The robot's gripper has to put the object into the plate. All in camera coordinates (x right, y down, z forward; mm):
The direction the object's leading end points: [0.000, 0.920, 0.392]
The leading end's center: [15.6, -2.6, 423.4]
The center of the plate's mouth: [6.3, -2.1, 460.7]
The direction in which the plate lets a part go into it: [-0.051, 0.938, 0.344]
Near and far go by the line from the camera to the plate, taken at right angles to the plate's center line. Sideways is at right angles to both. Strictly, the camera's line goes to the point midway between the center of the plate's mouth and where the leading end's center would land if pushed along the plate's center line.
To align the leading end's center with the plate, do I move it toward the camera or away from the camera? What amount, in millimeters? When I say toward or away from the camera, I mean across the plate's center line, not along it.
Away, 34.5 mm
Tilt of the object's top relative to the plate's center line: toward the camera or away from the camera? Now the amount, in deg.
Toward, 3°
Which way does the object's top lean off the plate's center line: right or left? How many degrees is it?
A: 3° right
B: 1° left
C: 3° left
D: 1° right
C
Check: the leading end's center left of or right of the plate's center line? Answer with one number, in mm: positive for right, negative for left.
+10.1
